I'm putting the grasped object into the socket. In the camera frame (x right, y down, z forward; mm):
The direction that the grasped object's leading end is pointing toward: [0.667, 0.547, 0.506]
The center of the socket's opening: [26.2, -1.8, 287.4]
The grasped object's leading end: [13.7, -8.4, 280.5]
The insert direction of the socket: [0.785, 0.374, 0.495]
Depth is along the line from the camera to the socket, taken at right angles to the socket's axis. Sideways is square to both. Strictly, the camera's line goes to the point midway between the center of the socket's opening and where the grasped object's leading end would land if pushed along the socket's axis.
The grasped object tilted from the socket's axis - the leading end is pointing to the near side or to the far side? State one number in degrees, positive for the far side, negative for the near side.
1

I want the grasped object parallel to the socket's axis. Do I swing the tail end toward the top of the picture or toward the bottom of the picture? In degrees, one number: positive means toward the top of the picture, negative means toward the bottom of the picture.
-12

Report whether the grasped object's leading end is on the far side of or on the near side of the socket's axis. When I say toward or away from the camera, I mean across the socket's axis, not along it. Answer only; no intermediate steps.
far side

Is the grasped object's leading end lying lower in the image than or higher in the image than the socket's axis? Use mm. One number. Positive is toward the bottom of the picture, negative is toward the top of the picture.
-0.5
